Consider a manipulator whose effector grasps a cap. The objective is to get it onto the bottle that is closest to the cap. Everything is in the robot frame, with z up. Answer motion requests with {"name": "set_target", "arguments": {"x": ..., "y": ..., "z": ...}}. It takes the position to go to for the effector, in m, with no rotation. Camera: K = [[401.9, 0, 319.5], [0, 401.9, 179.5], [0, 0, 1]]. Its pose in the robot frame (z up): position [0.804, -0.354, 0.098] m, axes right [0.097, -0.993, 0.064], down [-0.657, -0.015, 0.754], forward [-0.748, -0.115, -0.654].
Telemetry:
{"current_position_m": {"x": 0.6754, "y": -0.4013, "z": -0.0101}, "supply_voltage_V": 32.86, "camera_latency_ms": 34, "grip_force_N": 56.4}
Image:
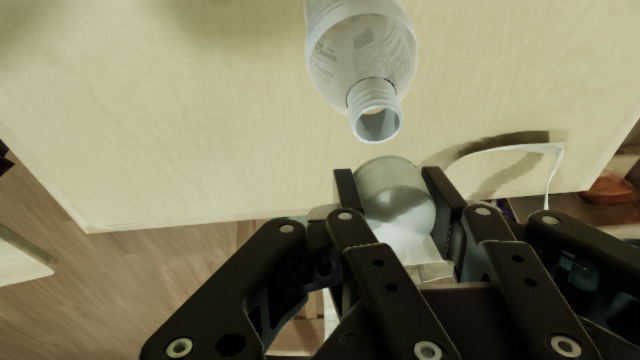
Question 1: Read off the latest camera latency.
34 ms
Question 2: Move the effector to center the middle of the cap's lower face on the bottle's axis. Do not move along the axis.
{"name": "set_target", "arguments": {"x": 0.6764, "y": -0.4042, "z": -0.0101}}
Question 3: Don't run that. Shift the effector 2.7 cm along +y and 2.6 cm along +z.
{"name": "set_target", "arguments": {"x": 0.6754, "y": -0.3743, "z": 0.0159}}
